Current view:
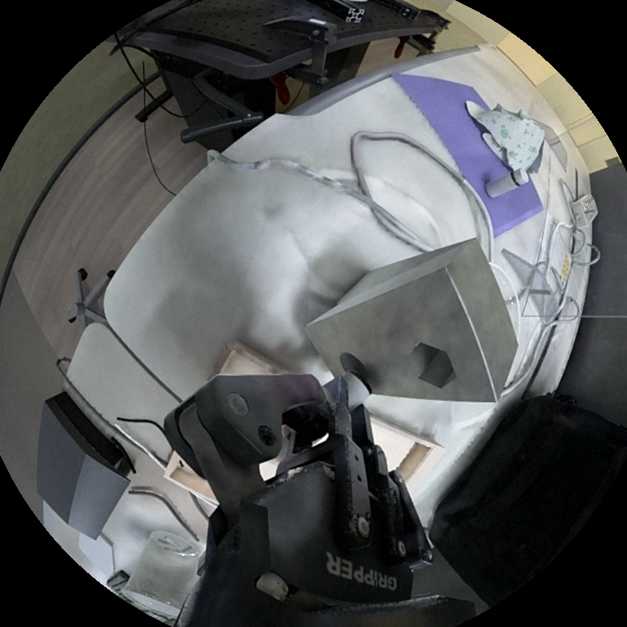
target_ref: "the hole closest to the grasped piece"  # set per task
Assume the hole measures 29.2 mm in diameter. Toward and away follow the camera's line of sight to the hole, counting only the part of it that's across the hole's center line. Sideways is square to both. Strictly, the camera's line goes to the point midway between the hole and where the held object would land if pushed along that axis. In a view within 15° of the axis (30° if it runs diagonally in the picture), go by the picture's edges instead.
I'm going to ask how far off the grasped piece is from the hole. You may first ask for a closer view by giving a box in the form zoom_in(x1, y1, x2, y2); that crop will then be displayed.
zoom_in(260, 330, 420, 490)
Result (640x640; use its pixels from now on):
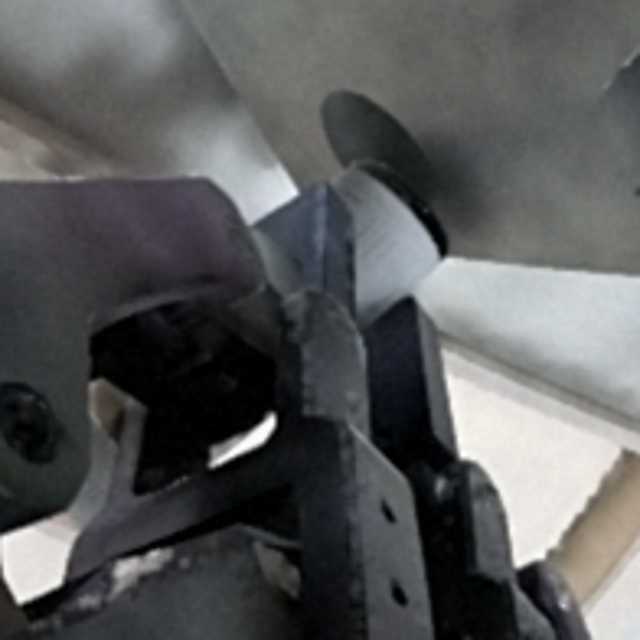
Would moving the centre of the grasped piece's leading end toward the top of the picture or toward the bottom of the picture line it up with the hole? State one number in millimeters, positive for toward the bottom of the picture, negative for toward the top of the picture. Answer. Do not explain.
-9.8
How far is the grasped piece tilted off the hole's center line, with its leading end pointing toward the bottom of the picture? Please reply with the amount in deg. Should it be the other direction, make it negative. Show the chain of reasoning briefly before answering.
Leading end at (406, 204)
50 mm back along its center line: (187, 395)
If it were straight, that would be at (186, 389)
The difference has a component of 7.7 px toward the bottom of the picture
At about 6.11 px/mm, that's 7.7 / 6.11 = 1.3 mm
Its back end leans asin(1.3 / 50) = 1° that way, so its leading end points toward the top of the picture
=> -1
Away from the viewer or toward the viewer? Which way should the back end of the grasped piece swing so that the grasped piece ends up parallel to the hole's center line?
toward
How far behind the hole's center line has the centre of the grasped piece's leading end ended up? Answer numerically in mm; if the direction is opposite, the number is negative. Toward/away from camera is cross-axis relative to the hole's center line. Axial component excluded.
-2.5
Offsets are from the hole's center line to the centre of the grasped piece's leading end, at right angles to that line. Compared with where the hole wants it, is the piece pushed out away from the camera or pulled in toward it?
Pulled in
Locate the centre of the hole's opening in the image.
(377, 157)
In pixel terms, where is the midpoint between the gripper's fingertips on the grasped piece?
(329, 284)
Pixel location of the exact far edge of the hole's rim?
(353, 180)
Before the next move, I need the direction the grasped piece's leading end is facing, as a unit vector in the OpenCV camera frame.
[0.76, -0.57, 0.31]
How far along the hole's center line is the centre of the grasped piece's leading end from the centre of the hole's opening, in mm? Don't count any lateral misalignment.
3.3 mm
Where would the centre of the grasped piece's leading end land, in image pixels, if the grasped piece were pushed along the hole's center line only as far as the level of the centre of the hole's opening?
(418, 193)
